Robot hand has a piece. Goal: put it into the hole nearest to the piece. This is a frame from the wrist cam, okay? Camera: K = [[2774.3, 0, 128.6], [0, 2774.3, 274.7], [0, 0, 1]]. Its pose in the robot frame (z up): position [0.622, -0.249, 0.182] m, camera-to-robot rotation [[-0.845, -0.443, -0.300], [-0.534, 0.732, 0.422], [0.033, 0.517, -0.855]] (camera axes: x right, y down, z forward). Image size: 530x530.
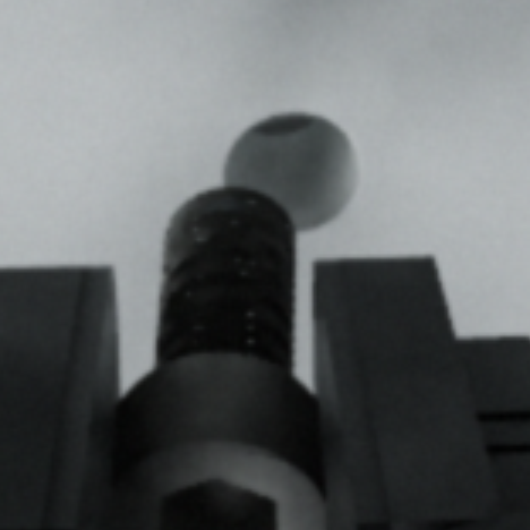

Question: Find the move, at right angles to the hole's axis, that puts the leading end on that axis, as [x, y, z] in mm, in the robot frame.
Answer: [-5.4, -0.8, 0.0]
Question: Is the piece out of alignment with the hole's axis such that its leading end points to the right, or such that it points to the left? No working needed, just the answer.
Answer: right
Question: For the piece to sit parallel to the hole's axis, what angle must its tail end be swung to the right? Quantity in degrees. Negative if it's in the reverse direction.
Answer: 6
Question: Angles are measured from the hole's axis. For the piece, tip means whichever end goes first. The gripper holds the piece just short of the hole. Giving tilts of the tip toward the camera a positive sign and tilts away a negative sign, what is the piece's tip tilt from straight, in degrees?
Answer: +4°
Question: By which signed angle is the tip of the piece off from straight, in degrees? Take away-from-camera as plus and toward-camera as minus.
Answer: -4°
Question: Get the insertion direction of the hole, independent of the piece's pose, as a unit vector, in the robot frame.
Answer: [0.00, 0.00, -1.00]
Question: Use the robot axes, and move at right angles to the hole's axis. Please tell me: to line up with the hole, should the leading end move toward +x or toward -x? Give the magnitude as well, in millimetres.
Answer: 5.4 mm -x
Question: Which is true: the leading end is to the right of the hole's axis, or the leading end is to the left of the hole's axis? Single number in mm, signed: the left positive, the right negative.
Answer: 4.6
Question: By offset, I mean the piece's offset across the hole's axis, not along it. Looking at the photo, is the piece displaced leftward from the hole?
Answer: Yes
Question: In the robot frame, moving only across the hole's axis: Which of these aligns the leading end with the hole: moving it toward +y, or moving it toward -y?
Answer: -y
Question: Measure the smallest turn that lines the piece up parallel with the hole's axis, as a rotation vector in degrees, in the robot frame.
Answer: [7, -2, 0]
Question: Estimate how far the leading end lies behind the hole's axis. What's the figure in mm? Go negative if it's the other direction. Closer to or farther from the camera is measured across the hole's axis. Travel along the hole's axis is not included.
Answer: -3.0
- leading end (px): (230, 235)
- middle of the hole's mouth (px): (292, 174)
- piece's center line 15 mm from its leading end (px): (223, 382)
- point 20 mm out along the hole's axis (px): (319, 333)
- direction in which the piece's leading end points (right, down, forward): [0.06, -0.59, 0.81]
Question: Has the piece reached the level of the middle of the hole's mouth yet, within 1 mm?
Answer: no
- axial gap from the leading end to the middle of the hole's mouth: 11.8 mm
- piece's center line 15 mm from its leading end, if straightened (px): (246, 365)
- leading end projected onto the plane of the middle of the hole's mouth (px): (219, 146)
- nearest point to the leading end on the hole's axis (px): (308, 264)
